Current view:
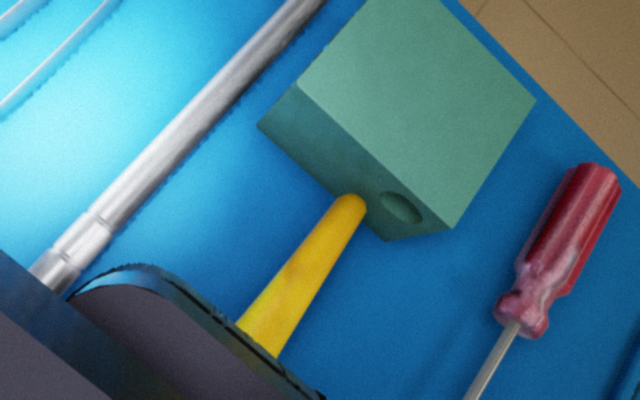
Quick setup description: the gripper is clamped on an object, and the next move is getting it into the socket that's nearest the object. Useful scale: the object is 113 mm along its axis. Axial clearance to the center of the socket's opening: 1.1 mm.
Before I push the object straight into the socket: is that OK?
No. Move the object 0.0090 m right and 0.0087 m closer to the camera. Then guide it straight in.
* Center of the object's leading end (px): (356, 200)
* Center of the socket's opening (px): (400, 207)
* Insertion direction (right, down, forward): [0.57, -0.74, 0.35]
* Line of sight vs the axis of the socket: 65.3°
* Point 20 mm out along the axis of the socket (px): (349, 279)
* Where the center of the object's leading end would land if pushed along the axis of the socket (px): (358, 196)
